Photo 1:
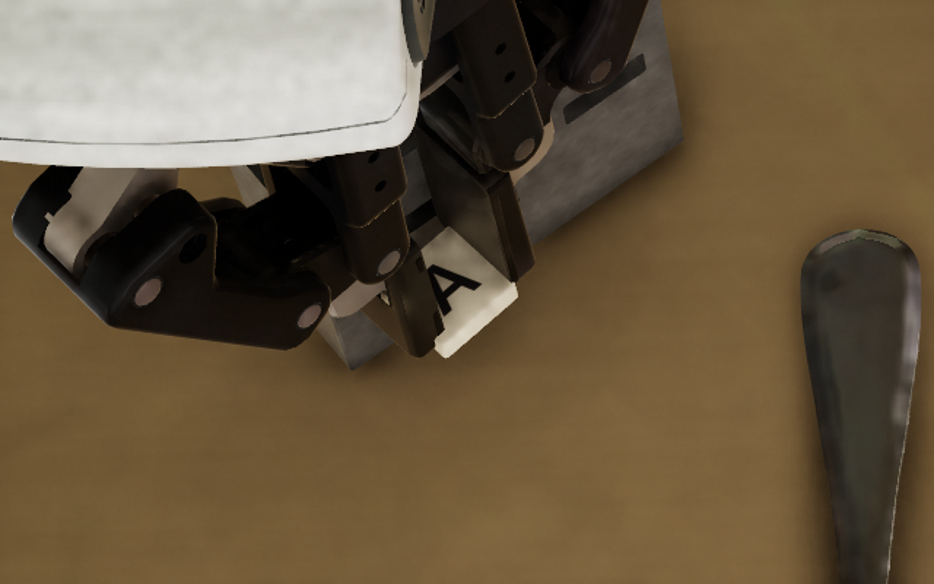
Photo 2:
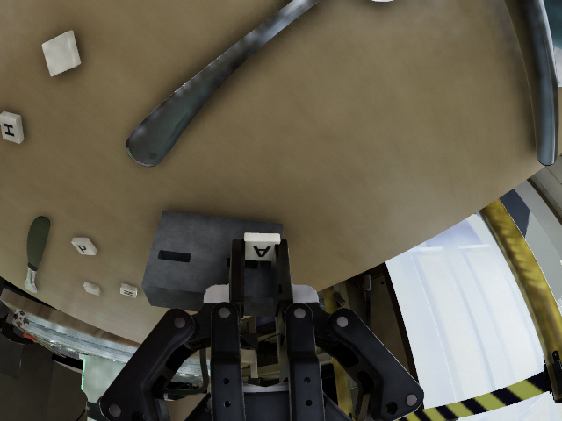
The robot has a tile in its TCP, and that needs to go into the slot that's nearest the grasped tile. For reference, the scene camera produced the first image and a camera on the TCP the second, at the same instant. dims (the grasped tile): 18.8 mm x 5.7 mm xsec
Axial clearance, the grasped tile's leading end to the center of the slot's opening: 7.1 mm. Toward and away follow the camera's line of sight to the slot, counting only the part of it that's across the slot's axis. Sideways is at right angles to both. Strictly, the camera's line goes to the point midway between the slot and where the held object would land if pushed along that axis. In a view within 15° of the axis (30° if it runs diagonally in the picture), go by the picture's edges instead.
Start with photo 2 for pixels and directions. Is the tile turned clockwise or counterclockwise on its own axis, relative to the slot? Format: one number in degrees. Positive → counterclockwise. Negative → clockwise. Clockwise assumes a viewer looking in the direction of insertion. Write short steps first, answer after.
Across its leading end, its midline runs from (244, 256) to (276, 257)
Matched to the slot, that would run from (244, 256) to (276, 257)
So it's rolled about 0°
Answer: 0

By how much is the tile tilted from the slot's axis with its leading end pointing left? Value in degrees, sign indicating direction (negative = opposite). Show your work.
Leading end at (260, 257)
10 mm back along its center line: (261, 246)
If it were straight, that would be at (263, 247)
The difference has a component of 2.1 px left
At about 1.84 px/mm, that's 2.1 / 1.84 = 1.1 mm
Its rear end leans asin(1.1 / 10) = 6° that way, so its leading end points right
Answer: -6

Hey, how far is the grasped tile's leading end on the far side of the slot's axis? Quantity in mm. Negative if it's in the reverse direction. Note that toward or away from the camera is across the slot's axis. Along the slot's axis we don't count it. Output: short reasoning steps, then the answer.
Photo 2: leading end at (260, 257), slot at (243, 263)
Photo 1: leading end at (415, 261), slot at (432, 208)
Let g be the gap along the axis, d the offset away from photo 2's camera, and s the offset to the right in photo 2
s ≈ 8.8 mm
In photo 2 it looks 5.7 mm out along the axis: 0.54 g + 0.84 d - 0.04 s = 5.7
In photo 1 it looks 5.6 mm out along the axis: 0.87 g + 0.45 d - 0.2 s = 5.6
Solving: g = 7.1 mm, d = 2.6 mm
Answer: 2.6

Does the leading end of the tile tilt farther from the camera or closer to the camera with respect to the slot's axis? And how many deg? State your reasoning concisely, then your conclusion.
Leading end at (260, 257)
10 mm back along its center line: (261, 246)
If it were straight, that would be at (263, 247)
The difference has a component of 0.3 px closer to the camera
At about 1.46 px/mm, that's 0.3 / 1.46 = 0.2 mm
Its rear end leans asin(0.2 / 10) = 1° that way, so its leading end points farther from the camera
Answer: 1 deg farther
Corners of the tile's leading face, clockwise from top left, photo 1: (375, 285), (449, 223), (454, 238), (380, 300)
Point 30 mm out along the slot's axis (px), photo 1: (523, 313)
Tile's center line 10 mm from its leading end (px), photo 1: (450, 293)
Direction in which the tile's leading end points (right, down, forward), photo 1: [-0.66, -0.60, 0.45]
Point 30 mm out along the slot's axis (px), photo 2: (250, 231)
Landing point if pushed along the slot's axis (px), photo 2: (258, 263)
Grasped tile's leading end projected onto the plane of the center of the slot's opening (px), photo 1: (394, 237)
